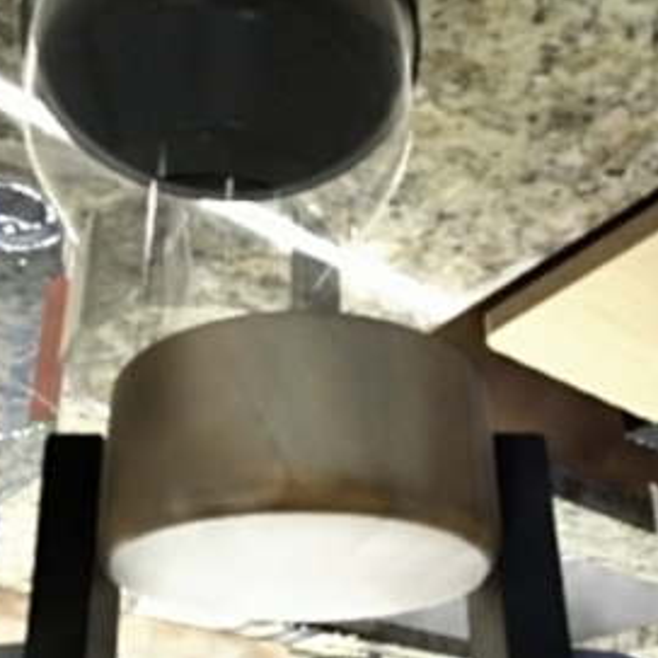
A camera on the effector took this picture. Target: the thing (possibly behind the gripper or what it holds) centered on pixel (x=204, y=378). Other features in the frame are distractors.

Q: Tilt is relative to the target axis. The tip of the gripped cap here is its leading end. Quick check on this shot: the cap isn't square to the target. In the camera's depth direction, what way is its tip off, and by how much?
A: Toward the camera, 2°
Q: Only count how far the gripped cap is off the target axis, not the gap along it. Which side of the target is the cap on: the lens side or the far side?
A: the lens side
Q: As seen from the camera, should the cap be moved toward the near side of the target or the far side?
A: far
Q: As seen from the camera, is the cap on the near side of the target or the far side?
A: near
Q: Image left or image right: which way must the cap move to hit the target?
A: Image left
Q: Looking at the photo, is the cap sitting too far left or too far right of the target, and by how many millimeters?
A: Too far right, 13 mm
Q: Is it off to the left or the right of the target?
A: right
